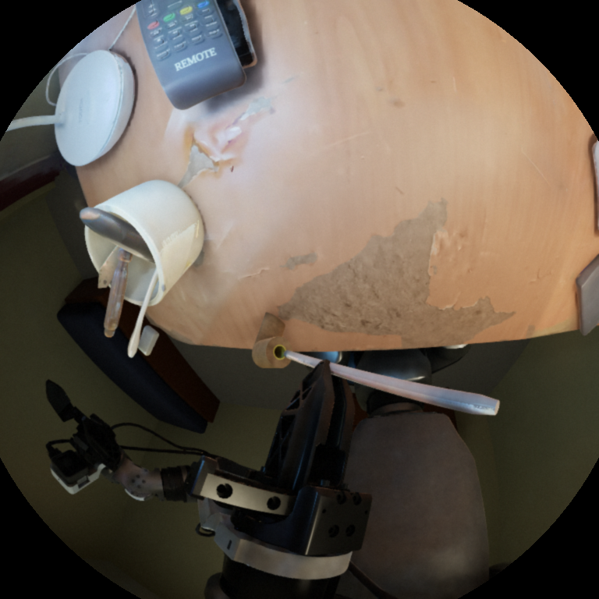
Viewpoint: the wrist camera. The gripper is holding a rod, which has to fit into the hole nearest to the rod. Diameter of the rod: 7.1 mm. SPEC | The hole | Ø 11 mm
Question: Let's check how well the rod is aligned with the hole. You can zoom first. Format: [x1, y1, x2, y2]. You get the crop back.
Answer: [240, 310, 340, 410]
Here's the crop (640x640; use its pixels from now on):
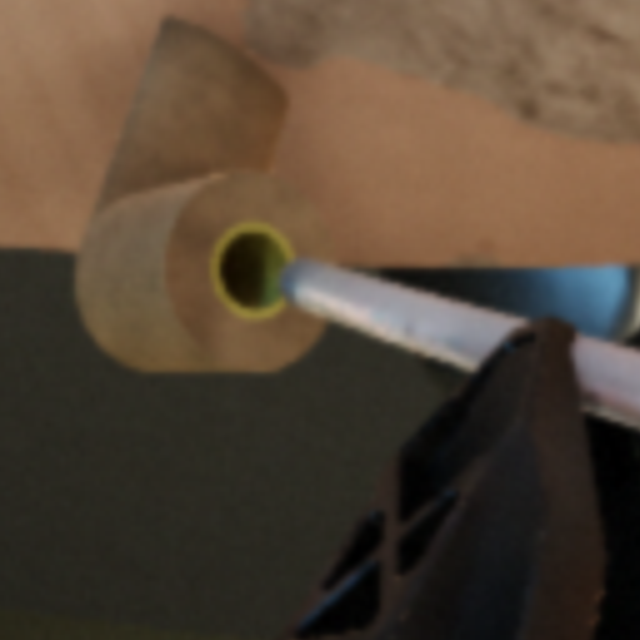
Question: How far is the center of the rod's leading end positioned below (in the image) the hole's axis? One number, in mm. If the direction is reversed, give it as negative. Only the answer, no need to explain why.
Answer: +2.4
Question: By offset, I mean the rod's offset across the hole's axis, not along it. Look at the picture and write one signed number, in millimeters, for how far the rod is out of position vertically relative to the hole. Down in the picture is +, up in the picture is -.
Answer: +2.4 mm
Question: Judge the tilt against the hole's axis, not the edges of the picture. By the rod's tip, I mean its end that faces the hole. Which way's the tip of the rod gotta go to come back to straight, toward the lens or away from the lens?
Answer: Toward
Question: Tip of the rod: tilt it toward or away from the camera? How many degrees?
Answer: Toward, 11°
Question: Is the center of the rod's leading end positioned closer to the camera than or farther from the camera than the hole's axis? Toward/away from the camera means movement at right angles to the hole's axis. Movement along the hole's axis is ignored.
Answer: Farther
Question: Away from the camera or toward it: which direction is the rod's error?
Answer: Away from the camera.
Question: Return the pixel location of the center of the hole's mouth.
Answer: (254, 270)
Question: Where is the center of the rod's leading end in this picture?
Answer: (302, 282)
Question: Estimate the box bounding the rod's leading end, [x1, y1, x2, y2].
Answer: [278, 257, 326, 307]
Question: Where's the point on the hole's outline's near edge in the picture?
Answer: (219, 274)
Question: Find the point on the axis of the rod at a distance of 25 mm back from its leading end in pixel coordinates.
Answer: (377, 307)
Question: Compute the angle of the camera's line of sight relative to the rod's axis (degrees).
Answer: 23
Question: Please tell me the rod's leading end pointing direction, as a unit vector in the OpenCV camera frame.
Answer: [-0.42, 0.09, 0.90]
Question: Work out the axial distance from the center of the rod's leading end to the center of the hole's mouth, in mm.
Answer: 2.6
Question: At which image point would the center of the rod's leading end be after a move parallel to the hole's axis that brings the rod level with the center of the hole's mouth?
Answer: (292, 283)
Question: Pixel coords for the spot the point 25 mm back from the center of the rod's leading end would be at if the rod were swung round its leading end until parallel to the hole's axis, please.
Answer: (409, 270)
